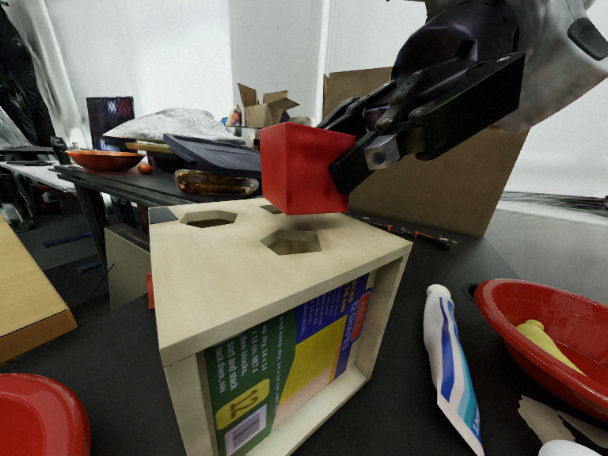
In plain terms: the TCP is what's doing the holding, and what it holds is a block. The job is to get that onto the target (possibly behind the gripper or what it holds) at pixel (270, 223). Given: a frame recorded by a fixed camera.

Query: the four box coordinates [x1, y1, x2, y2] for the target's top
[146, 194, 416, 351]
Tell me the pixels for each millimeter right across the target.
1.4
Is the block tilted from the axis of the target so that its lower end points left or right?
Left
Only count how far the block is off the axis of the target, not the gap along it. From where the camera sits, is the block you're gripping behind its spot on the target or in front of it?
Behind
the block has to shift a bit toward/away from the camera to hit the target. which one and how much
toward, 4.0 mm
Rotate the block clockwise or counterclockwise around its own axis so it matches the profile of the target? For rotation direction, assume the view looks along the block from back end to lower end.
Counterclockwise
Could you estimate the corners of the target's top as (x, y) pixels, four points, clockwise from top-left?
(146, 207), (295, 194), (416, 241), (157, 351)
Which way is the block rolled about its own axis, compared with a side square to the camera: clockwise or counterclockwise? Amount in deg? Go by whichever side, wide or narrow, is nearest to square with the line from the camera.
Counterclockwise, 31°
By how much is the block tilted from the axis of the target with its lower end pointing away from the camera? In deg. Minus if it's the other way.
-1
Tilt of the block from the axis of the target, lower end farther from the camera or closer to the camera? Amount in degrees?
Closer, 1°
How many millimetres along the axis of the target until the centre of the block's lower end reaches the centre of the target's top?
14.4 mm
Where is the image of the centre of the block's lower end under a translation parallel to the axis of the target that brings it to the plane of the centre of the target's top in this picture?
(301, 222)
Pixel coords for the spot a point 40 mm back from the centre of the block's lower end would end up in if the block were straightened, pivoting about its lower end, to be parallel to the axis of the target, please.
(307, 144)
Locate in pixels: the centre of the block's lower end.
(303, 204)
